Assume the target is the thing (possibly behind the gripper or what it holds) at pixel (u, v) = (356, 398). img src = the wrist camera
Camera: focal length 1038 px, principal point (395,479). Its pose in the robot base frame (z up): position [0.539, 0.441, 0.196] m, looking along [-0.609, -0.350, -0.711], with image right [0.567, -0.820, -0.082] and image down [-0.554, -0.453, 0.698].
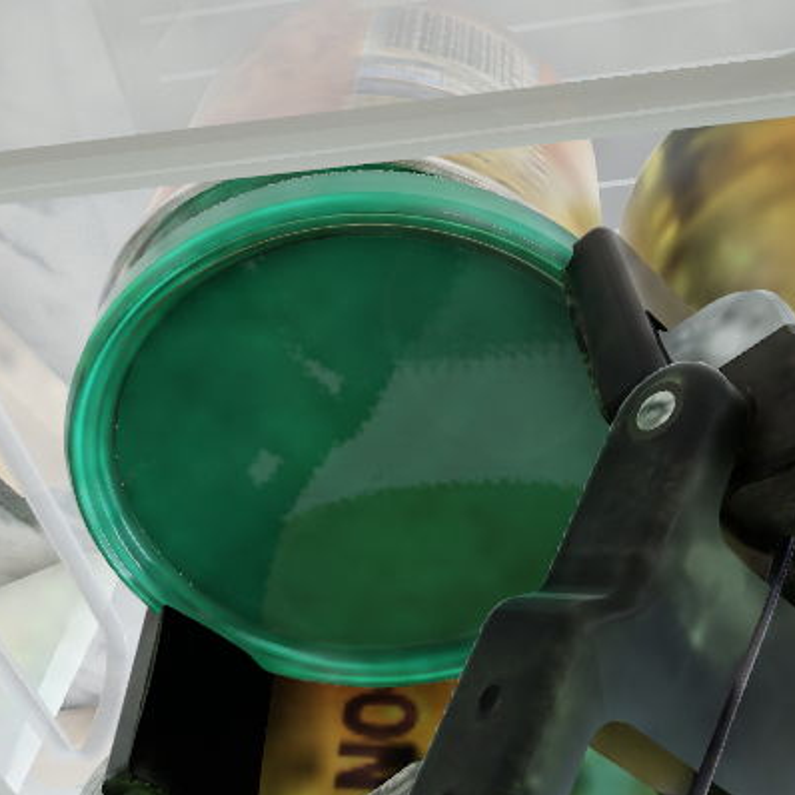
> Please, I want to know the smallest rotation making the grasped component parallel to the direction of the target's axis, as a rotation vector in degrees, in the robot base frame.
[-1, -8, 0]
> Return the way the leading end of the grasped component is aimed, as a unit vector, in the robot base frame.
[-0.14, 0.01, -0.99]
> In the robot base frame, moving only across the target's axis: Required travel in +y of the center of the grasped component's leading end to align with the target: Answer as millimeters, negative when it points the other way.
1.3
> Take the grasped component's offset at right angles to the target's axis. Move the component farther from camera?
Yes
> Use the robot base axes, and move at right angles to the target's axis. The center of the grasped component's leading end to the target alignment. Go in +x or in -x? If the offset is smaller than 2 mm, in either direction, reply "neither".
-x
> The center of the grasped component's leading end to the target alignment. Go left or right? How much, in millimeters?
left, 4.1 mm
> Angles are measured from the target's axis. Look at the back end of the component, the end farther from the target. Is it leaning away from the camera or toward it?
Toward it
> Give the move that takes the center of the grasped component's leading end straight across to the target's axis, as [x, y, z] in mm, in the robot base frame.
[-6.4, 1.3, 0.0]
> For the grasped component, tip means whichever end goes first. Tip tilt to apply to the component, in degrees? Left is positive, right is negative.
-4.1°
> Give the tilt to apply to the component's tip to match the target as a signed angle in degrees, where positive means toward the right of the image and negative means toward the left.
+4.1°
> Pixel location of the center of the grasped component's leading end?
(374,456)
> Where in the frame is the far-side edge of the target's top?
(332,568)
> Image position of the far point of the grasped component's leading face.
(343,656)
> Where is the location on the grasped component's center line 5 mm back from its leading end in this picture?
(374,477)
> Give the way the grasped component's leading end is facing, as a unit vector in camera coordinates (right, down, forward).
[-0.01, -0.62, 0.79]
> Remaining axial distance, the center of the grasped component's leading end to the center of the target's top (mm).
18.4 mm
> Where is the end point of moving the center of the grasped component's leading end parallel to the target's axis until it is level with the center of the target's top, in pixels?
(385,377)
